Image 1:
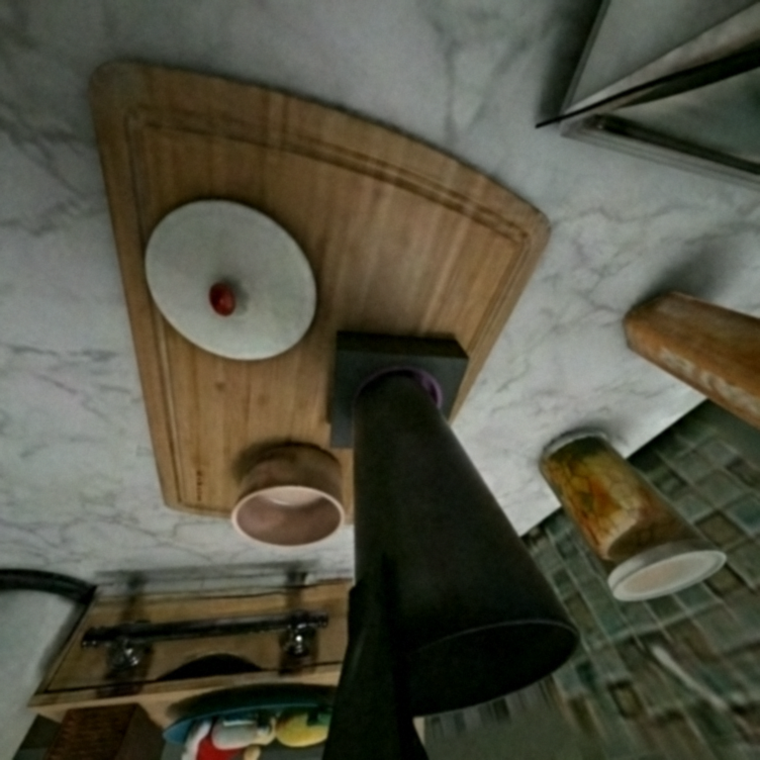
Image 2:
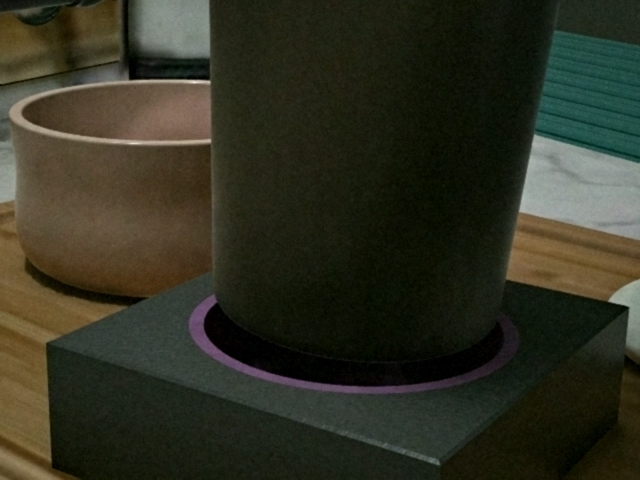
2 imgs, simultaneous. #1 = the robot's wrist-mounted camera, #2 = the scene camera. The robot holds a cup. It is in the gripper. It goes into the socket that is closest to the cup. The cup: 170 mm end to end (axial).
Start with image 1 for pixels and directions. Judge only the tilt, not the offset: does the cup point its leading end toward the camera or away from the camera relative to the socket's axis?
away
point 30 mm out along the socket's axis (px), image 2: (356, 210)
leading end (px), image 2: (354, 302)
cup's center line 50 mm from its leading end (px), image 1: (404, 452)

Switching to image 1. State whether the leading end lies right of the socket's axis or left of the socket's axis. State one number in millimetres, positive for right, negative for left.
-5

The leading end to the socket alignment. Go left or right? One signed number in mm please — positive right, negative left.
5
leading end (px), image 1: (392, 411)
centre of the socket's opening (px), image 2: (353, 325)

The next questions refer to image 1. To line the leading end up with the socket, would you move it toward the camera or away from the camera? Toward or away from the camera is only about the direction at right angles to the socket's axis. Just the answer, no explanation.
toward
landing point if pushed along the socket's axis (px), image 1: (391, 408)
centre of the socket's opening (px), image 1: (397, 406)
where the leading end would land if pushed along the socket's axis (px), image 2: (354, 317)
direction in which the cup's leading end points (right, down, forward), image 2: [-0.07, 0.93, 0.36]
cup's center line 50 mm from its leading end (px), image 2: (370, 111)
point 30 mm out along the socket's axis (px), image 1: (402, 430)
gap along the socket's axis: 4 mm

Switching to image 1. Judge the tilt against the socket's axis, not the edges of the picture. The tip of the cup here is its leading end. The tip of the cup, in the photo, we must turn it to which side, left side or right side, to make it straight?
right
